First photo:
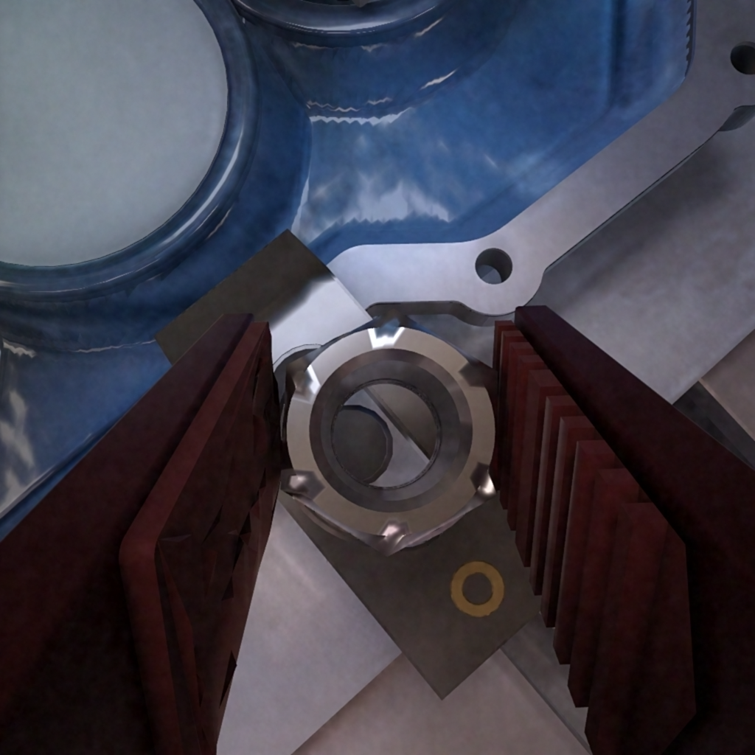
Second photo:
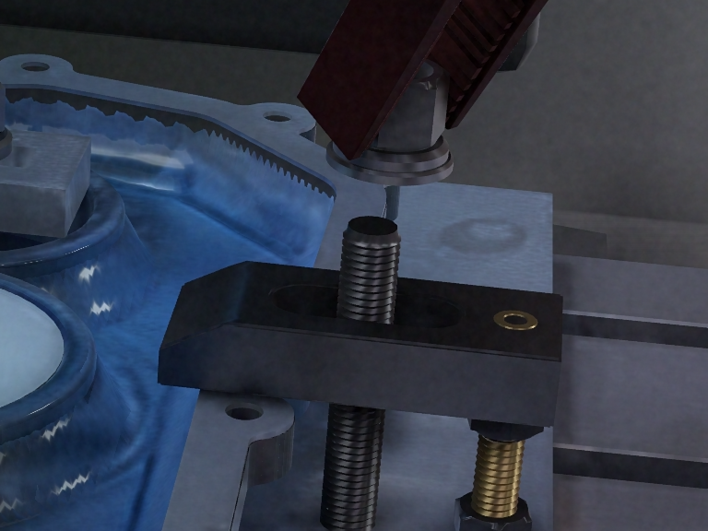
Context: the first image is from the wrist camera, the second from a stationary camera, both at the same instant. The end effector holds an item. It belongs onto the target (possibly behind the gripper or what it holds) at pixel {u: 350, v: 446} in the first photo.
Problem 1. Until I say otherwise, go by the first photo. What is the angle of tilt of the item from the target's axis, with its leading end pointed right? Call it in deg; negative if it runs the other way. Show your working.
Leading end at (385, 434)
20 mm back along its center line: (389, 430)
If it were straight, that would be at (387, 430)
The difference has a component of 1.9 px right
At about 8.7 px/mm, that's 1.9 / 8.7 = 0.2 mm
Its back end leans asin(0.2 / 20) = 1° that way, so its leading end points left
So: -1
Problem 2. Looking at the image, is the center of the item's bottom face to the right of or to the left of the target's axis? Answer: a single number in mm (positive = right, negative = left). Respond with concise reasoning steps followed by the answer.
Leading end at (385, 434), target at (350, 446)
Gap along the axis ≈ 15.5 mm
Pushed straight on, it lands at (383, 437)
Its miss has a component of 33.0 px right
Scale that way ≈ 5.76 px/mm
Offset = 33.0 / 5.76 = 5.7 mm
So: 5.7
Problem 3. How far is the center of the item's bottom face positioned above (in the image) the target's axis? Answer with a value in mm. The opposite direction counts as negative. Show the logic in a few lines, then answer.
Leading end at (385, 434), target at (350, 446)
Gap along the axis ≈ 15.5 mm
Pushed straight on, it lands at (383, 437)
Its miss has a component of 8.9 px toward the top of the picture
Scale that way ≈ 5.79 px/mm
Offset = 8.9 / 5.79 = 1.5 mm
So: 1.5
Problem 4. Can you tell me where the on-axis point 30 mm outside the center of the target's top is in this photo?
(340, 444)
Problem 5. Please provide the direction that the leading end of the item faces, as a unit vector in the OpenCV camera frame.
[-0.01, 0.12, 0.99]
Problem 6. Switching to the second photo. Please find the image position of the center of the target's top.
(372, 225)
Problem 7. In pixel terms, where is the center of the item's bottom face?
(389, 161)
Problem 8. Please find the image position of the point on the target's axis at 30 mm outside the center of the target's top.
(382, 113)
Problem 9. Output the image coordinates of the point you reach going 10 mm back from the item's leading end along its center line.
(393, 124)
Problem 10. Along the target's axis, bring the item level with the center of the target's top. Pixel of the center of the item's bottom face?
(384, 218)
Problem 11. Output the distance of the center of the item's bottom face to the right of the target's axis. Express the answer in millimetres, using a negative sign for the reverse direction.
2.8
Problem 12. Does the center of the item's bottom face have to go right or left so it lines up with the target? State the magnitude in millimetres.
Left, 2.8 mm
